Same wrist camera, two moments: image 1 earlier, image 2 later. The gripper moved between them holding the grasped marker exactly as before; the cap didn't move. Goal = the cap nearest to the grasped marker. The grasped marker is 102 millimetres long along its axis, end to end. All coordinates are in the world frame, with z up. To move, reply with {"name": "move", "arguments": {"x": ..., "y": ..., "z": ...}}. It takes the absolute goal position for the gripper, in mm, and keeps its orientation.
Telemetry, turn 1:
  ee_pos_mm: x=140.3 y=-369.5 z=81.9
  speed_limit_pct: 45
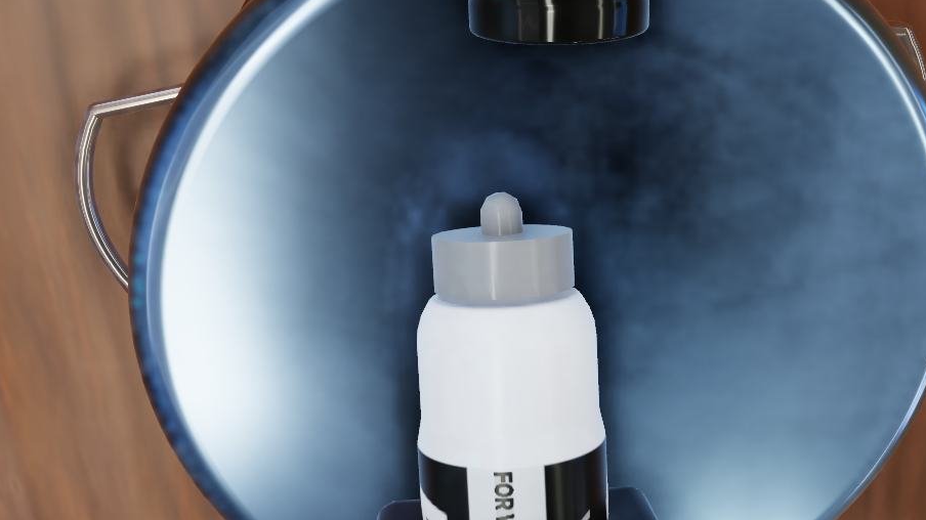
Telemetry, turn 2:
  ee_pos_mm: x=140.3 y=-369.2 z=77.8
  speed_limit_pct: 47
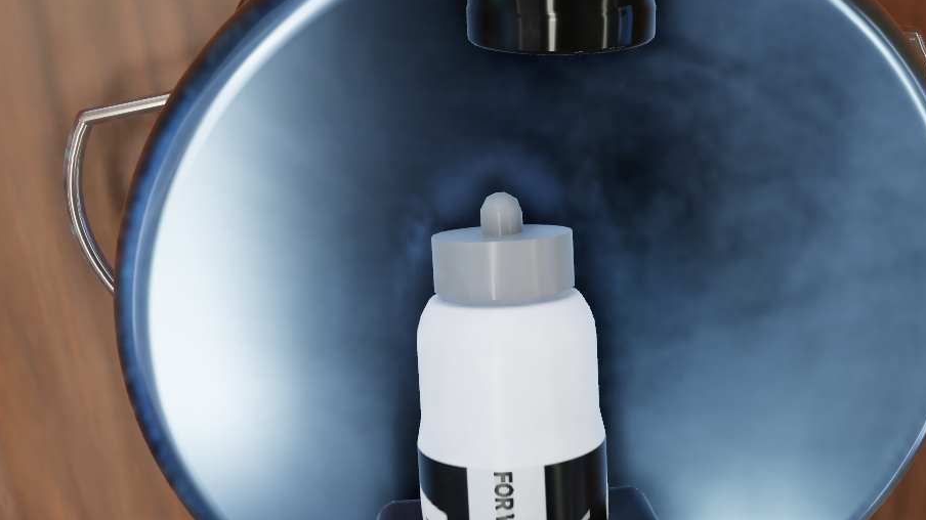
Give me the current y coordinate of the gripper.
-369.2 mm
